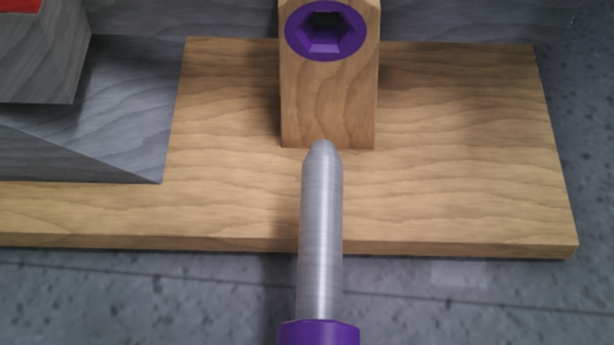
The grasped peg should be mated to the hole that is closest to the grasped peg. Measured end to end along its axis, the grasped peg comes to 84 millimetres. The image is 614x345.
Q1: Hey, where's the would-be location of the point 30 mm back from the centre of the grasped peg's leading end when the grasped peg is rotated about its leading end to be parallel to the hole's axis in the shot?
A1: [322, 282]

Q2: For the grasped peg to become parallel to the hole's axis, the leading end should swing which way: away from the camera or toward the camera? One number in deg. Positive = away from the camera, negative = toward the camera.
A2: 10

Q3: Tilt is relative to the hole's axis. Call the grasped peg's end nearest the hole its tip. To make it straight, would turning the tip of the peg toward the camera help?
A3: No

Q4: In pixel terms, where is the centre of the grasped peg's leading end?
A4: [323, 143]

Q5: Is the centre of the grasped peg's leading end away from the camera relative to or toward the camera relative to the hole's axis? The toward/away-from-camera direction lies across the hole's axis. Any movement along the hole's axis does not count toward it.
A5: away

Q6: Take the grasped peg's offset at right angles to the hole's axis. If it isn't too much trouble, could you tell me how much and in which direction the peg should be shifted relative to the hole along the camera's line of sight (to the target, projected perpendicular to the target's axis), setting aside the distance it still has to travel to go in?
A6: 7 mm toward the camera

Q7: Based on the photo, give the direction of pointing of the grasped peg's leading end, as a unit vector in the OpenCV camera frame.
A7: [0.04, -0.90, 0.43]

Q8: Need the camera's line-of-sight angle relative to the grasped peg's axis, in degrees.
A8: 62°

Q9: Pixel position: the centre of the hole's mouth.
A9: [325, 31]

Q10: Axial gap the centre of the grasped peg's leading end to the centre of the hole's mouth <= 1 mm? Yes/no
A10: no

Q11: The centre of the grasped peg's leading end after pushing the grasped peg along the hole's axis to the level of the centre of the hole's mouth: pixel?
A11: [324, 54]

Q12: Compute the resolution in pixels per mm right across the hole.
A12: 4.9

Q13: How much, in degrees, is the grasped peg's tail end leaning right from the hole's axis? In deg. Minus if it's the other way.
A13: -1

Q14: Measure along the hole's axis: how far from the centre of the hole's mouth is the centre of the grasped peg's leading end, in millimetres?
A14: 24 mm
